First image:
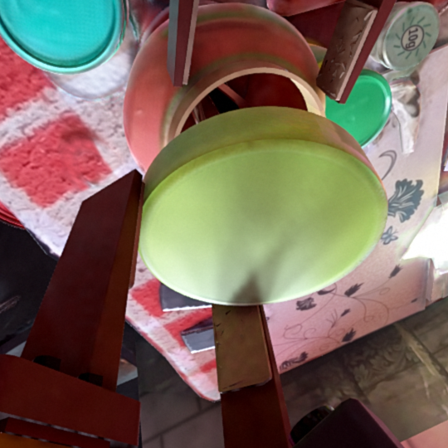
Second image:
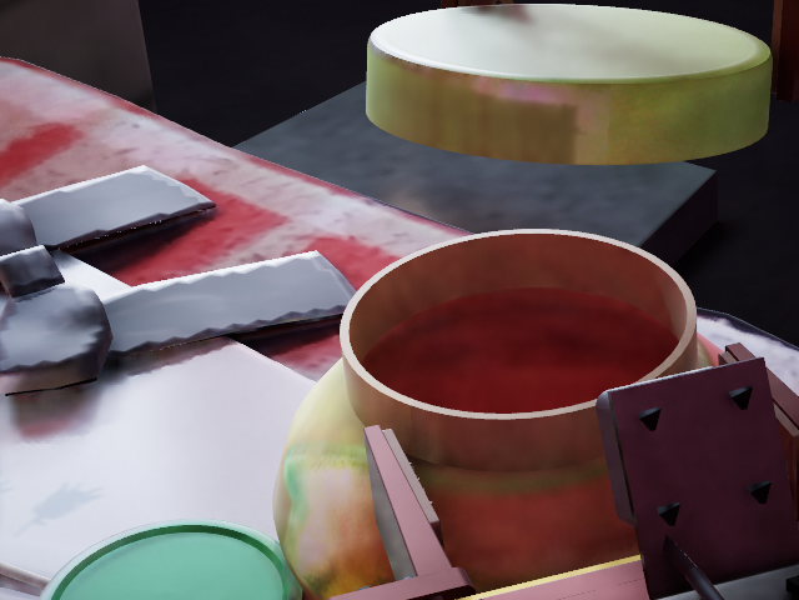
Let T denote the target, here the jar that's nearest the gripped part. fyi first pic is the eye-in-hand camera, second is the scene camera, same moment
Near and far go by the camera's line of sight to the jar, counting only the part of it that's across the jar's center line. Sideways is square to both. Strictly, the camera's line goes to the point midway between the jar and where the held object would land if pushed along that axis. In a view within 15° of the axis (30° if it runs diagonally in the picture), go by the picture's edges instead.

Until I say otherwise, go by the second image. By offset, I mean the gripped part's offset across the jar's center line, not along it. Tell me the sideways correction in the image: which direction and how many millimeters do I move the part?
Left, 13.3 mm
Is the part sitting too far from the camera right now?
Yes
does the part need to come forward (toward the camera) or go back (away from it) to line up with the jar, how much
forward, 7.2 mm
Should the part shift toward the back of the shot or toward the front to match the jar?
Toward the front
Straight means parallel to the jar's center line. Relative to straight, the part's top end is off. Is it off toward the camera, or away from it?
away
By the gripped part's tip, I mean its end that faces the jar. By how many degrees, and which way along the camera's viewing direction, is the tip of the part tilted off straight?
13.2° toward the camera
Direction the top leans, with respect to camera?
Away from the camera.
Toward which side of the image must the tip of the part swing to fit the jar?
Right
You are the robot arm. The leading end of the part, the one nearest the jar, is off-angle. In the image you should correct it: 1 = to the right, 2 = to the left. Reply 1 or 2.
1
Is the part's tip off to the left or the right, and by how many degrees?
The left, 6.2°
